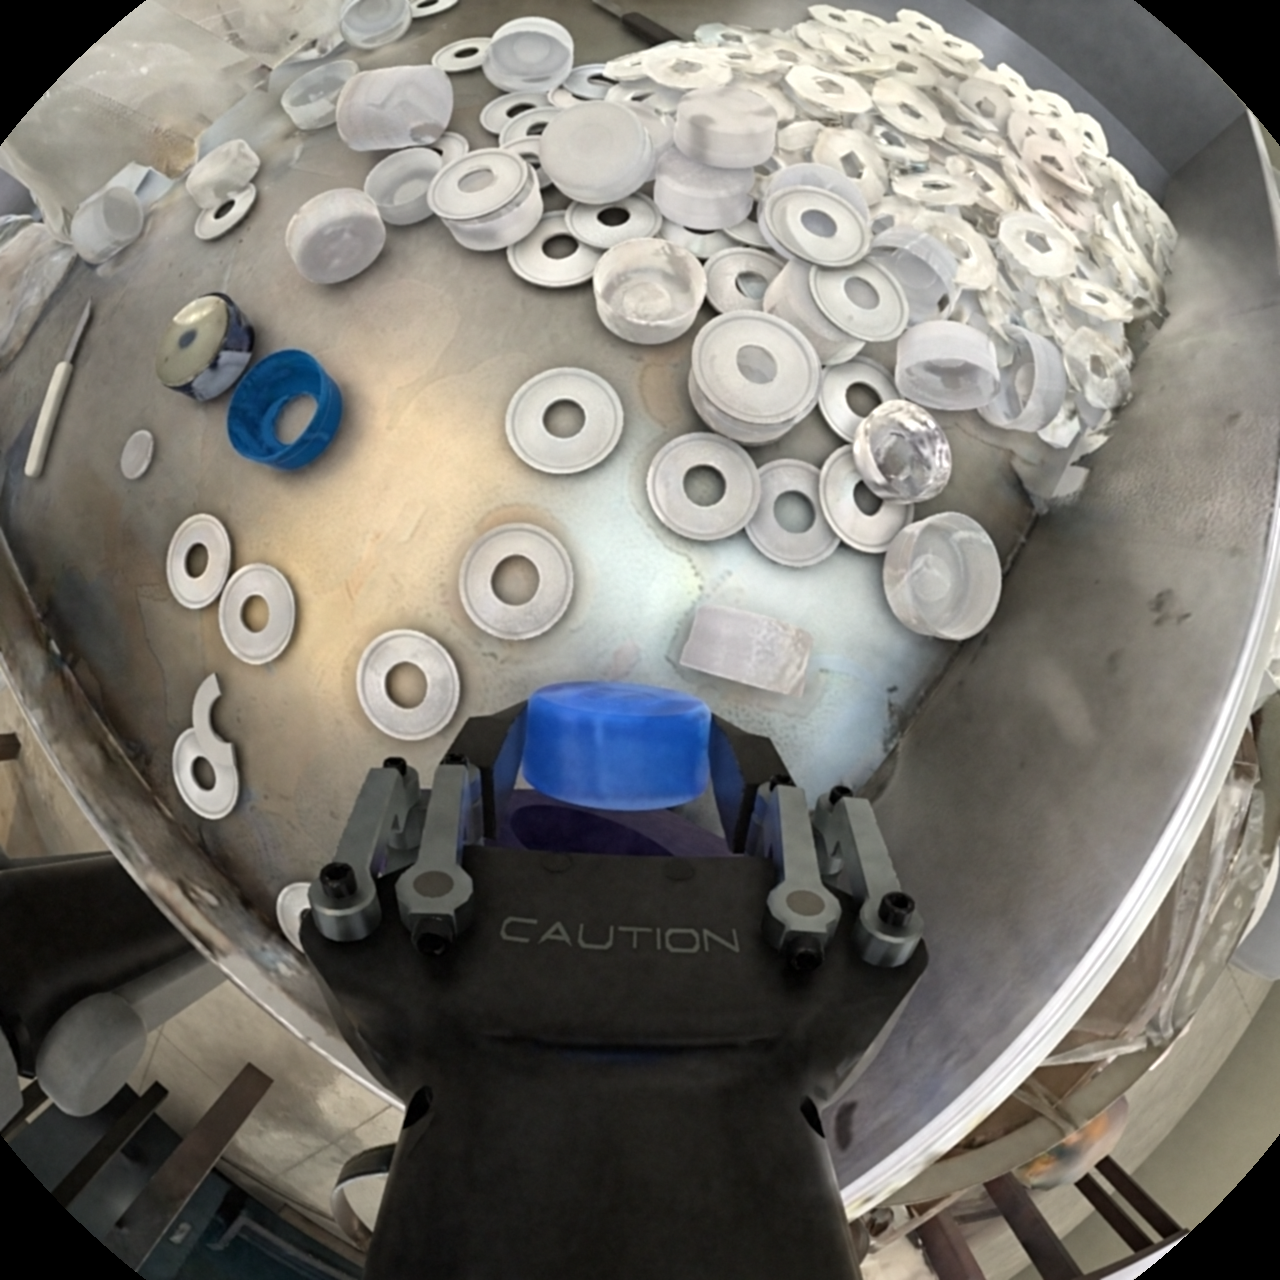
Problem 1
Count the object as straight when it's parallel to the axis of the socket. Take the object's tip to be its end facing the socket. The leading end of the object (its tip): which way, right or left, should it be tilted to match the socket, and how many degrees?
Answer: Left, 15°
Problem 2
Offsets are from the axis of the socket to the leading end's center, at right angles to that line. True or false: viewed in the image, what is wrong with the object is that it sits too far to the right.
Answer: False
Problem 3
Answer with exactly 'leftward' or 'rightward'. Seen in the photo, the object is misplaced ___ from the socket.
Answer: leftward
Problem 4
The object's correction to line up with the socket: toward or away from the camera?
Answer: Toward
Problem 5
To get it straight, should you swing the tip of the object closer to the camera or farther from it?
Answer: closer
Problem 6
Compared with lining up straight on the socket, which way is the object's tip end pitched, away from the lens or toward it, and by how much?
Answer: Away from the lens, 7°
